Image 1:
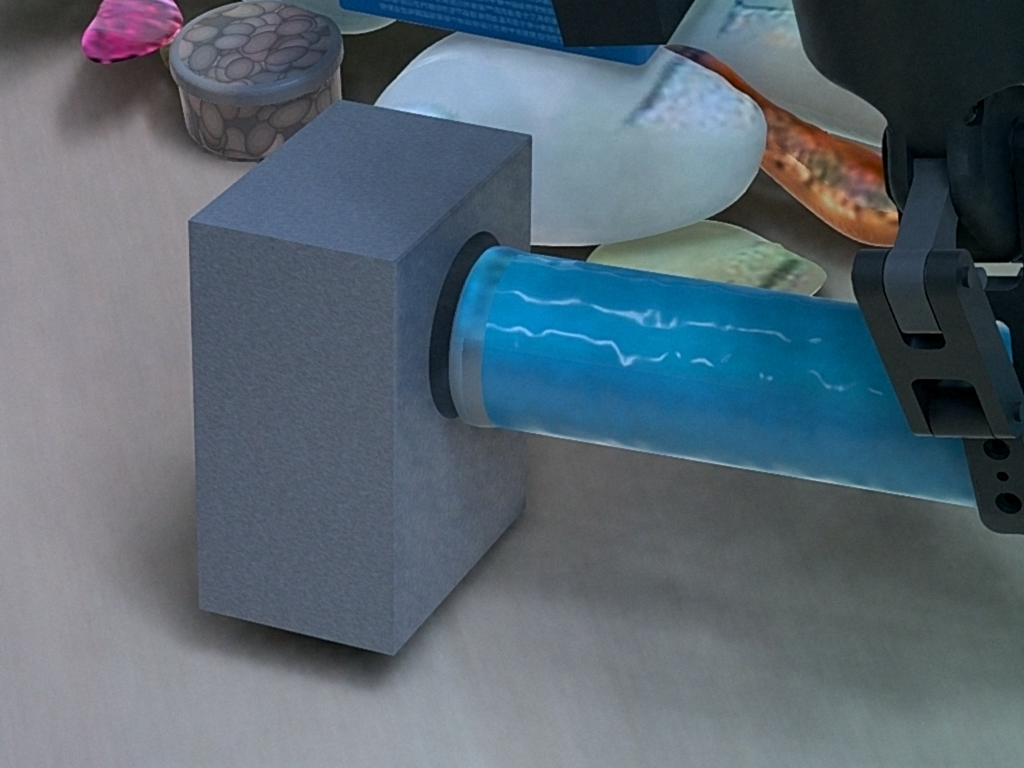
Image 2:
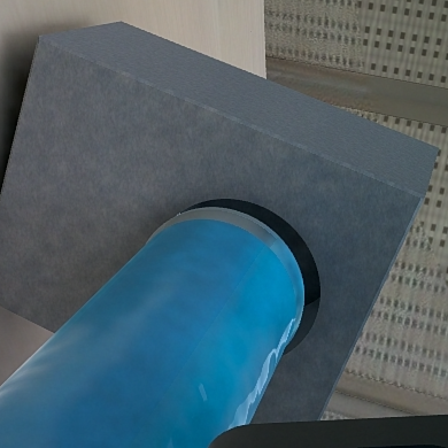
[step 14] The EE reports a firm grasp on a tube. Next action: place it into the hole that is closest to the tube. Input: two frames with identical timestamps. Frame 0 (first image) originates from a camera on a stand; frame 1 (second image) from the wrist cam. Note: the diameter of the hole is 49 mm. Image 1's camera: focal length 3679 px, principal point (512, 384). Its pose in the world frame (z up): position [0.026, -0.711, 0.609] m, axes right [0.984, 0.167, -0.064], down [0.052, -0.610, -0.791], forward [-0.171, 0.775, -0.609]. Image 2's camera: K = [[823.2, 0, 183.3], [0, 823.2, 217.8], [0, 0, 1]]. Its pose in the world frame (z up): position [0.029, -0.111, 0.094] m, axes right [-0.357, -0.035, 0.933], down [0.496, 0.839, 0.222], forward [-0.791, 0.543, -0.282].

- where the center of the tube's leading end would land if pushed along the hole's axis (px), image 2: (225, 281)
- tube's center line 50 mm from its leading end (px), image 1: (663, 363)
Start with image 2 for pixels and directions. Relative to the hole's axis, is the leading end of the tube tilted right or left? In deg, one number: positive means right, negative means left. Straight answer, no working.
-0.4
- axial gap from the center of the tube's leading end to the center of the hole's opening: 2.9 mm
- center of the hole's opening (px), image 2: (232, 284)
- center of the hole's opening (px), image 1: (468, 325)
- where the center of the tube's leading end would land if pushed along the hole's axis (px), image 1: (468, 332)
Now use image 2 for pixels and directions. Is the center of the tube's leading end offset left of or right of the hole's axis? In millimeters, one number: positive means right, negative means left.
-2.1
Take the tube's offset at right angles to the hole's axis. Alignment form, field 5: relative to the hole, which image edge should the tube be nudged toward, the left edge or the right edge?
Right edge
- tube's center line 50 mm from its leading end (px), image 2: (156, 377)
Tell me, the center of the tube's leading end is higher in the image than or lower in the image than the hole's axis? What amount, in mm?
higher, 0.6 mm
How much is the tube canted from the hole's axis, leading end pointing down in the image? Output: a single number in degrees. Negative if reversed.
-3.0
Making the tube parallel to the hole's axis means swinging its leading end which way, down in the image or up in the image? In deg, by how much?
down, 3.0°
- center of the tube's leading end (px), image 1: (478, 334)
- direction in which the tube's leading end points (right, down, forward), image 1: [-0.94, -0.15, 0.32]
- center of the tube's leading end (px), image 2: (222, 285)
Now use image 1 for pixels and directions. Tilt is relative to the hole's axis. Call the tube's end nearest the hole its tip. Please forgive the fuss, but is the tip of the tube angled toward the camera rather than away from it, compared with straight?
Yes
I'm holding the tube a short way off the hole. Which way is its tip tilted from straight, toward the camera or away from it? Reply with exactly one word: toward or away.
toward
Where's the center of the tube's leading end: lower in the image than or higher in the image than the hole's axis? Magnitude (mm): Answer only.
lower, 1.8 mm
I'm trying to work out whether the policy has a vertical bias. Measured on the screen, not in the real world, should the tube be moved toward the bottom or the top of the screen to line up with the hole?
Top
